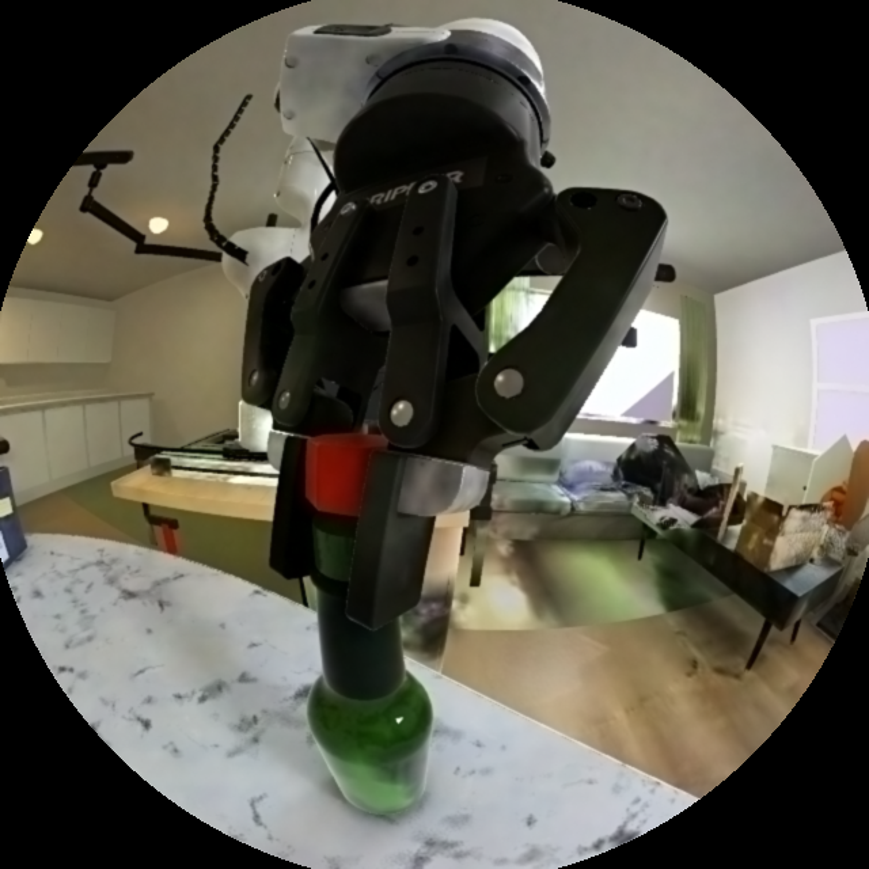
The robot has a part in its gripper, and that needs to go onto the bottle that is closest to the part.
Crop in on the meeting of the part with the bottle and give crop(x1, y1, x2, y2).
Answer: crop(290, 420, 430, 560)
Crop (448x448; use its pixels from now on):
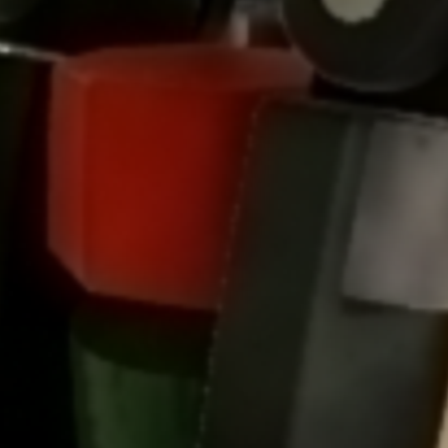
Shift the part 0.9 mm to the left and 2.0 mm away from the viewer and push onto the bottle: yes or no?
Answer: No. That move goes the wrong way. Shift the part 0.9 mm to the left and 2.0 mm toward the viewer. Then push it straight on.
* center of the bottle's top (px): (199, 318)
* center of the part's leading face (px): (209, 250)
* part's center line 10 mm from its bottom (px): (210, 122)
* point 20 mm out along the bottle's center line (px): (198, 57)
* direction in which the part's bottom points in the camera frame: [-0.06, 0.99, 0.12]
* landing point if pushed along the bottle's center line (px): (210, 307)
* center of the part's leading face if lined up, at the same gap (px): (198, 259)
